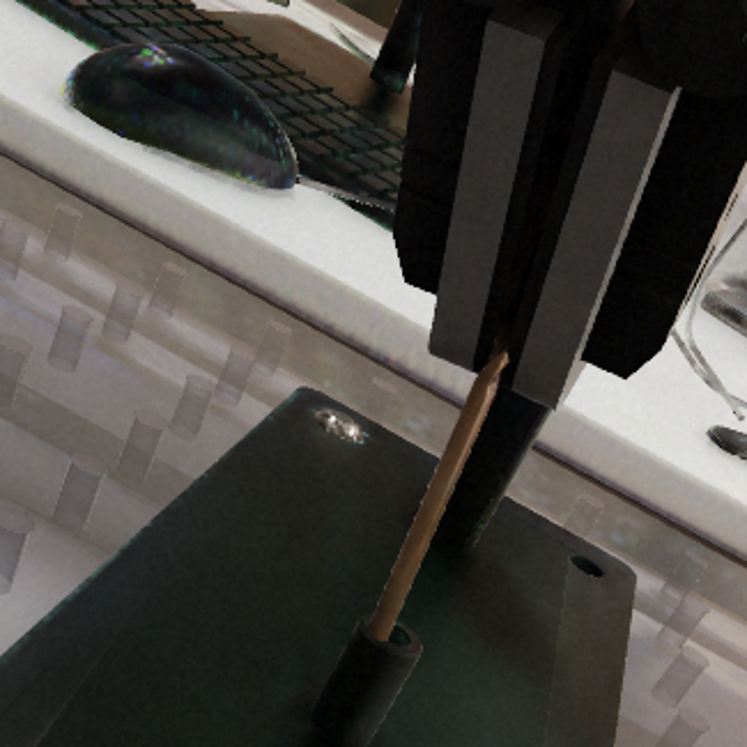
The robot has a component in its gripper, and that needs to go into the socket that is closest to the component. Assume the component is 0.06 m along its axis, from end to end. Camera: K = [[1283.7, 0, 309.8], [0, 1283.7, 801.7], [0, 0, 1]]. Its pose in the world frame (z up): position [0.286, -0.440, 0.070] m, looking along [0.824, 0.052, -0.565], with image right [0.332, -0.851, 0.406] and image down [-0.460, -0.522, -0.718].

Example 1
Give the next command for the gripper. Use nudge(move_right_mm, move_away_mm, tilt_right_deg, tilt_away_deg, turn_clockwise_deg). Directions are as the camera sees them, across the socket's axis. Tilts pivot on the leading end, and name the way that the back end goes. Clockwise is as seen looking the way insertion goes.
nudge(1.4, 6.2, 5, -14, 0)
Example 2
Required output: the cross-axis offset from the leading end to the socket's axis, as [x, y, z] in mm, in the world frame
[6.3, -0.9, 0.0]
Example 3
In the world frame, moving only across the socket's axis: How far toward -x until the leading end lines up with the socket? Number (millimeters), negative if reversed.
-6
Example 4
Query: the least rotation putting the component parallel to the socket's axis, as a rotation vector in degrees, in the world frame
[6, -13, 0]
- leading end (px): [376, 636]
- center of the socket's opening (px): [392, 633]
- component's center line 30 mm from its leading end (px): [494, 364]
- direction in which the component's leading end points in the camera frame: [-0.38, 0.86, 0.35]
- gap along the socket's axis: 2 mm
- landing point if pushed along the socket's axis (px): [369, 649]
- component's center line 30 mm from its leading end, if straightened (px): [514, 385]
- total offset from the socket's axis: 6 mm
